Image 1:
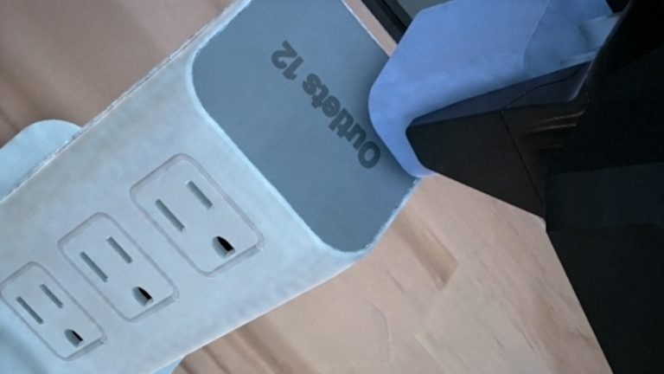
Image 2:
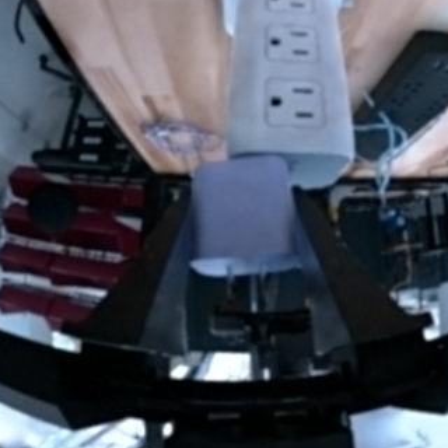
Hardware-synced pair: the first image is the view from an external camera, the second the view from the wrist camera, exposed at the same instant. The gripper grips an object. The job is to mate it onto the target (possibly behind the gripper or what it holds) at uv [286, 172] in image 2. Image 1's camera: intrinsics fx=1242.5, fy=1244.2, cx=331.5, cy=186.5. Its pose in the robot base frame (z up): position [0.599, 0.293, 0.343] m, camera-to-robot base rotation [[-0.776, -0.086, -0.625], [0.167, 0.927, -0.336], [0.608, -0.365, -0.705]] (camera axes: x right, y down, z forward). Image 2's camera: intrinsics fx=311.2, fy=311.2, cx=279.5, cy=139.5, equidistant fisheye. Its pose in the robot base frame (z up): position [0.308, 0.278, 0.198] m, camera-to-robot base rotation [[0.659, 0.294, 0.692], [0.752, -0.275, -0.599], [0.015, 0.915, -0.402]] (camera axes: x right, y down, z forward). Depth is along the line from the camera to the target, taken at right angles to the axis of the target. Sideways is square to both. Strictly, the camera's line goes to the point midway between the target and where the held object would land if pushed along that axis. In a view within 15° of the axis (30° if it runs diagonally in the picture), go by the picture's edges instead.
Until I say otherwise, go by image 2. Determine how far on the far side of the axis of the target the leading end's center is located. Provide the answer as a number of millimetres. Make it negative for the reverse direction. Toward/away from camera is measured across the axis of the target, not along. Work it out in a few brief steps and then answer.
Image 2: leading end at x=241, y=174, target at x=286, y=172
Image 1: leading end at x=423, y=91, target at x=324, y=105
Let g be the gap along the axis, d the offset away from image 2's camera, and s the offset to the right in image 2
s ≈ -21.9 mm
In image 2 it looks 0.3 mm out along the axis: 0.95 g + 0.3 d + 0.02 s = 0.3
In image 1 it looks 10.6 mm across the axis (down is positive): -0.97 d + 0.23 s = 10.6
Solving: g = 5.9 mm, d = -16.1 mm
Answer: -16.1
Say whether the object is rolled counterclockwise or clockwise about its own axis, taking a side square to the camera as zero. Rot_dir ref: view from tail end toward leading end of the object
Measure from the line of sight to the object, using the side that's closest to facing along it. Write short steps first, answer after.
Across its leading end, its midline runs from x=197, y=178 to x=286, y=169
Square to the camera, that would run from x=196, y=175 to x=286, y=172
So it's rolled about 8° counterclockwise
Answer: counterclockwise
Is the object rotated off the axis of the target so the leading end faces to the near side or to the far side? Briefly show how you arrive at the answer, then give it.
If it were straight, the object would be seen about 73° from end-on
It's seen about 58° from end-on
Its tail end leans 73 - 58 = 15° to the near side, so its leading end points to the far side
Answer: far side
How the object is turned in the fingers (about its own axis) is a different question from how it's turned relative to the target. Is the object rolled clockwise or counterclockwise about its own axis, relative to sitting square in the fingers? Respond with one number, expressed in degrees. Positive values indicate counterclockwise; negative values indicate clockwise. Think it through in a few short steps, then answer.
Across its leading end, its midline runs from x=197, y=178 to x=286, y=169
Square in the fingers, that would run from x=196, y=175 to x=286, y=172
So it's rolled about 7° counterclockwise
Answer: +7
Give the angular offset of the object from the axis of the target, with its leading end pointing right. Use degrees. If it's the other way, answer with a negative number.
-4
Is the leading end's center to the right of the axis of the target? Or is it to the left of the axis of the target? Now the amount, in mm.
left, 21.9 mm
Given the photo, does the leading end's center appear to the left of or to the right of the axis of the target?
left
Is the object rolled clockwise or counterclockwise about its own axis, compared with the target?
counterclockwise
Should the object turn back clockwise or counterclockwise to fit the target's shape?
clockwise
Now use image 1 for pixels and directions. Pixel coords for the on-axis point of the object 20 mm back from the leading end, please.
x=490, y=75
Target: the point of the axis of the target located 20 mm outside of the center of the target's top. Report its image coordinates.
x=380, y=67
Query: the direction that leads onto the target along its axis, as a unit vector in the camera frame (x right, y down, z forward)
[-0.61, 0.37, 0.70]
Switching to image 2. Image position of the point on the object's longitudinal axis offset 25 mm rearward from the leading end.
x=243, y=225
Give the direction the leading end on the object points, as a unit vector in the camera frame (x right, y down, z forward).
[-0.10, -0.79, 0.61]
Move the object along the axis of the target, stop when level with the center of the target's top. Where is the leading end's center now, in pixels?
x=241, y=162
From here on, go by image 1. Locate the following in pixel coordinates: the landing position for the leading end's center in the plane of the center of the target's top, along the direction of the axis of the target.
x=407, y=102
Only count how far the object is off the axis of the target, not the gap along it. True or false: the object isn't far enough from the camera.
False
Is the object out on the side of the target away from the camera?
Yes
